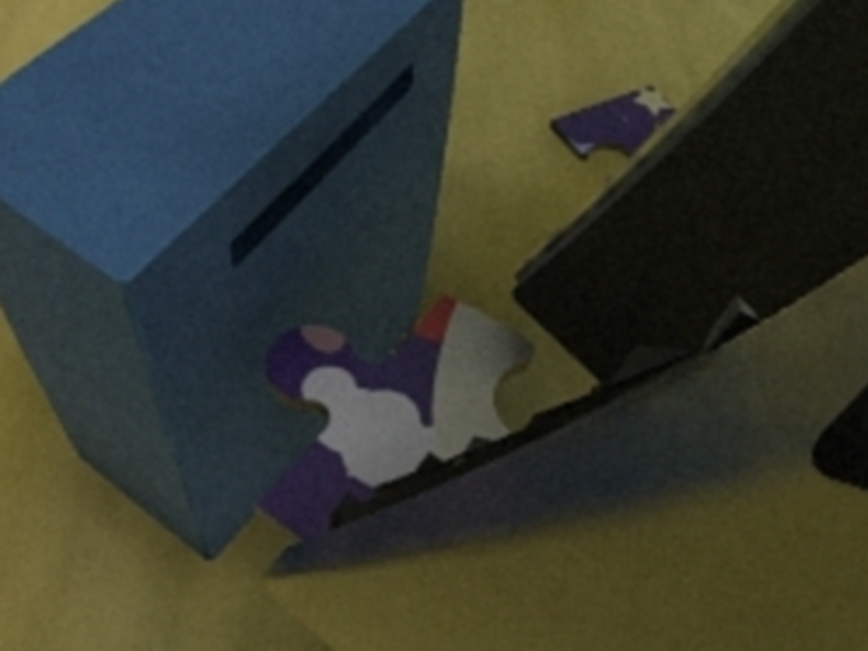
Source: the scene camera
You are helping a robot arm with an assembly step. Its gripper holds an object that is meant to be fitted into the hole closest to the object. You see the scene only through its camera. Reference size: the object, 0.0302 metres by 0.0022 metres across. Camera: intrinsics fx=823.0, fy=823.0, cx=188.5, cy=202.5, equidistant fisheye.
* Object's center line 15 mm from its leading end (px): (396, 420)
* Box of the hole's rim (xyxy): [229, 59, 414, 270]
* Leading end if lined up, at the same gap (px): (359, 168)
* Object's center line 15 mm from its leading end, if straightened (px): (398, 422)
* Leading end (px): (276, 345)
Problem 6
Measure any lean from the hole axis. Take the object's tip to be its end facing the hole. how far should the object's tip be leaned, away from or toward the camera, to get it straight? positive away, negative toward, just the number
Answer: -5°
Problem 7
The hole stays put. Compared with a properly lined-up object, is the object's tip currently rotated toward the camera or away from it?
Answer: The tip is rotated 5° away from the camera.
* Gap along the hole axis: 3.2 mm
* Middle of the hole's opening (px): (332, 155)
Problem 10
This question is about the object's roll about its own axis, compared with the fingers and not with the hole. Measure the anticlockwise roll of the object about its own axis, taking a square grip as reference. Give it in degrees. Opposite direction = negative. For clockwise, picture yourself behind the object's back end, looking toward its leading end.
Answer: 0
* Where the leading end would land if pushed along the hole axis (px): (252, 329)
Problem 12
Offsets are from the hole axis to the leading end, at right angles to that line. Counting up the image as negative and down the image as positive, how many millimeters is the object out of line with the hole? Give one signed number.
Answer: +19.4 mm
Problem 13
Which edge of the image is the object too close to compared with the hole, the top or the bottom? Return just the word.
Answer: bottom
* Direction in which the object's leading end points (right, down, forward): [-0.71, -0.40, 0.58]
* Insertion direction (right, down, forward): [-0.74, -0.43, 0.52]
